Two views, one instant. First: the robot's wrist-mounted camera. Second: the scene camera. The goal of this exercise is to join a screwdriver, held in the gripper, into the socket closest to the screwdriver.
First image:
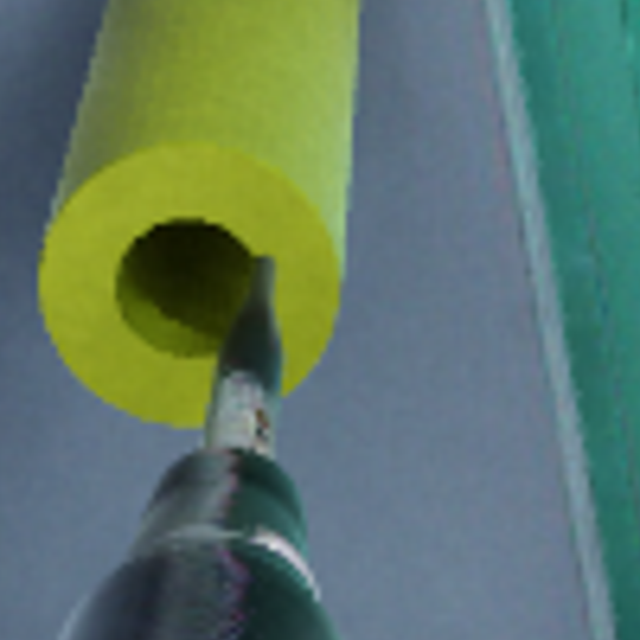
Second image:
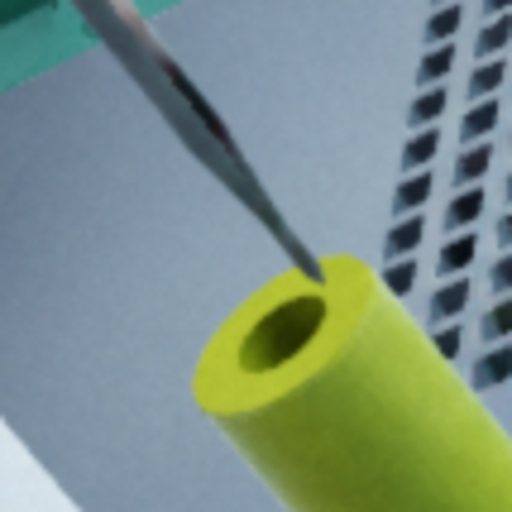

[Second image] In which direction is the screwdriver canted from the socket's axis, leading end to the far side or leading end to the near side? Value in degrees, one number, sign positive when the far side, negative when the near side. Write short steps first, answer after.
If it were straight, the screwdriver would be seen about 63° from end-on
It's seen about 65° from end-on
Its rear end leans 65 - 63 = 2° to the far side, so its leading end points to the near side
Final answer: -2
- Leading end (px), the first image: [265, 259]
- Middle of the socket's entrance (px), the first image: [188, 288]
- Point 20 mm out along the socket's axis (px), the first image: [163, 439]
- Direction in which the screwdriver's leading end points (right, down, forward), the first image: [0.05, -0.22, 0.97]
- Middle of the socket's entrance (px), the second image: [281, 333]
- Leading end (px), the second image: [323, 283]
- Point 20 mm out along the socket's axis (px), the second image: [124, 144]
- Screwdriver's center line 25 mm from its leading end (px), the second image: [127, 35]
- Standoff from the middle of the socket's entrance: 1.5 mm
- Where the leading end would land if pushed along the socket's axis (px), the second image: [334, 297]
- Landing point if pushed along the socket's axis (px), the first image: [266, 249]
